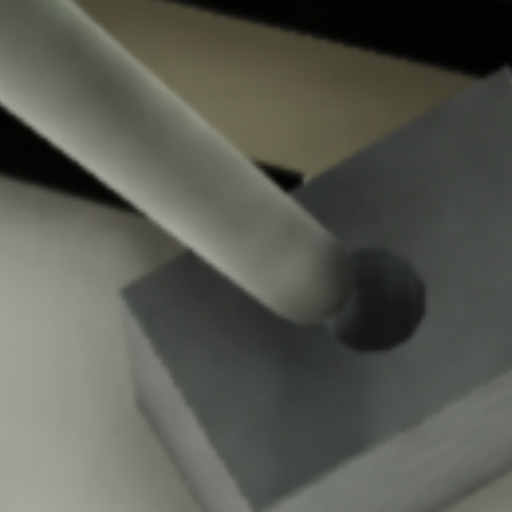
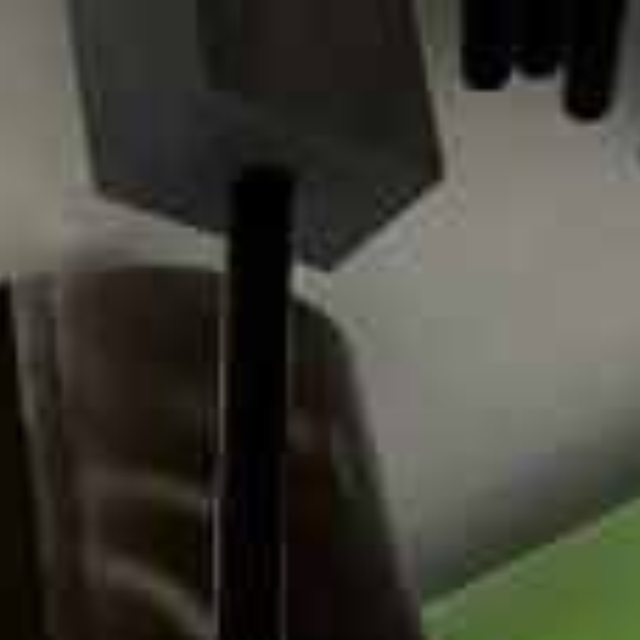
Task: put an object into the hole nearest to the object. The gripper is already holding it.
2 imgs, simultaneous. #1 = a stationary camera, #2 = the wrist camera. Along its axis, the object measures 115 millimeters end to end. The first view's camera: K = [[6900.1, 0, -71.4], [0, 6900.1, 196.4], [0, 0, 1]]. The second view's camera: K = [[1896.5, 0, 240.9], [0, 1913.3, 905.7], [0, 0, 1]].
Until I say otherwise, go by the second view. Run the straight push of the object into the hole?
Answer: Not yet. Tilt the object's back end 9° to the right and 5° further from the camera, pivoting on its leading end. Shift the object 2.9 mm further from the camera. Then push it straight in.

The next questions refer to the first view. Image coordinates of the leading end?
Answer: [308, 277]

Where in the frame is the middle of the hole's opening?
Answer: [372, 300]

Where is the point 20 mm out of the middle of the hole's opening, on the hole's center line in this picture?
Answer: [371, 187]

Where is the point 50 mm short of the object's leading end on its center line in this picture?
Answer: [136, 136]

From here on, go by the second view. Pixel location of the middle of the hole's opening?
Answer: [262, 187]

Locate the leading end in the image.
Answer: [259, 192]

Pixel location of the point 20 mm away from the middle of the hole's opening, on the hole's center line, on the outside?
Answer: [309, 461]

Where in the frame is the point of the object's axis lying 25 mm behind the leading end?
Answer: [251, 540]

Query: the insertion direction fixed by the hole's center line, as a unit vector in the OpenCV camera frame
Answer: [-0.15, -0.96, 0.24]

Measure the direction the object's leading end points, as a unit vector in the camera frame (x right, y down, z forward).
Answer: [0.02, -0.95, 0.31]

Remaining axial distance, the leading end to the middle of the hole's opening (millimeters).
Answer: 2.3 mm

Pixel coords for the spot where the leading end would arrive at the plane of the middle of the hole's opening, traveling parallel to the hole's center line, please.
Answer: [254, 161]

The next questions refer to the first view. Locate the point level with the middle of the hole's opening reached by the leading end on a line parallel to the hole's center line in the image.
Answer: [308, 290]

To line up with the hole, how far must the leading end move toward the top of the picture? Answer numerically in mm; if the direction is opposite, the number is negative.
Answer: -0.5

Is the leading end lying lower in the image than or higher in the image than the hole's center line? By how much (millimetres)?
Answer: Higher, 0.5 mm
